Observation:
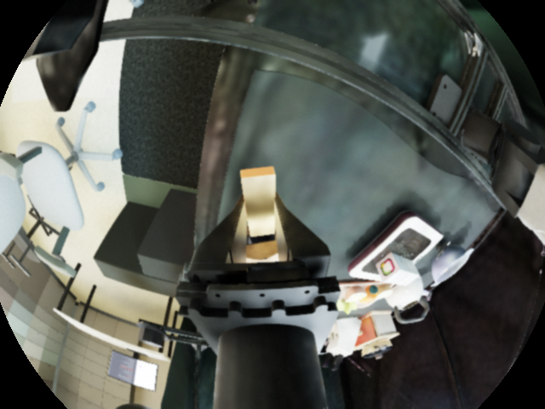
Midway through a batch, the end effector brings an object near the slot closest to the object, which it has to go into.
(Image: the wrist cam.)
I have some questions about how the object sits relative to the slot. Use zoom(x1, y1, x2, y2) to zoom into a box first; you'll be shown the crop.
zoom(190, 140, 310, 260)
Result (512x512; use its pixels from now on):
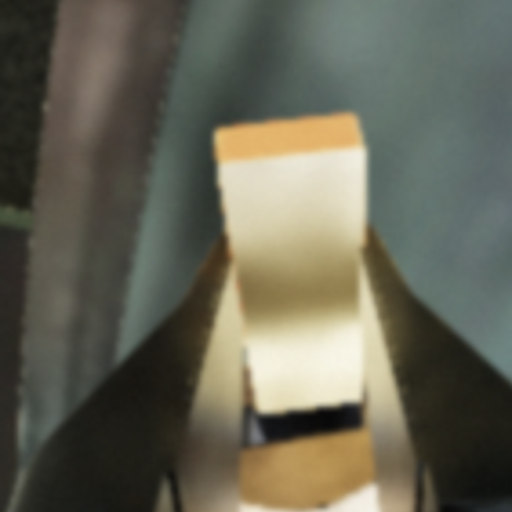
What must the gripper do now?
Swing the object's tail end 8° to the left and 12° further from the camera, pivoting on its leading end. Roll it 5° clockwise, as seen from its tail end. Move the object 3 mm to the left and 3 mm nearer to the camera. Then slide it straight in.
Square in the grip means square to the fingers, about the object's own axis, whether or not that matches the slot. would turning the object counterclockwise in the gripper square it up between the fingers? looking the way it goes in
no
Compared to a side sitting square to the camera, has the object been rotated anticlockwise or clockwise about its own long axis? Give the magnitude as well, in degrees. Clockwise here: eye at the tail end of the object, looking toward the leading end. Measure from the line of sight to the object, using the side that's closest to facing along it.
3° anticlockwise
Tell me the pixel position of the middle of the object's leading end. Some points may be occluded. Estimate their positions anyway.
(308, 391)
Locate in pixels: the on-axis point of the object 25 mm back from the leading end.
(302, 324)
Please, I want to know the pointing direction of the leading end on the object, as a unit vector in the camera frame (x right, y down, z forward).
[0.00, 0.66, 0.75]
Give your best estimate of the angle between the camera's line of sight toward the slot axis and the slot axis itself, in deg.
44
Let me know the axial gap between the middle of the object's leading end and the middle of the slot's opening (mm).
4
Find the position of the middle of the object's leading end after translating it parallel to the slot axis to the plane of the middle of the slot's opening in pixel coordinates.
(312, 403)
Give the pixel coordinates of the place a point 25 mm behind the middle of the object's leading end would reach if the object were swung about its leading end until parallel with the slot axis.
(281, 312)
